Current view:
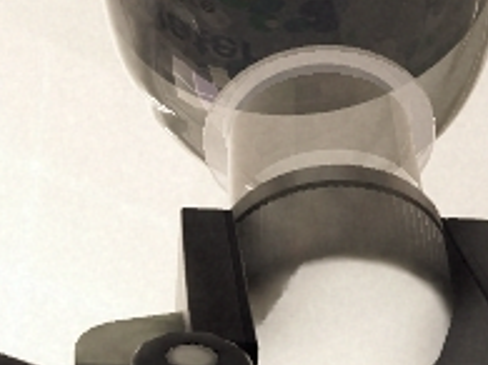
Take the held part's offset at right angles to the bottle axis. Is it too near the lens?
No

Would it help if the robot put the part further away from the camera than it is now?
No
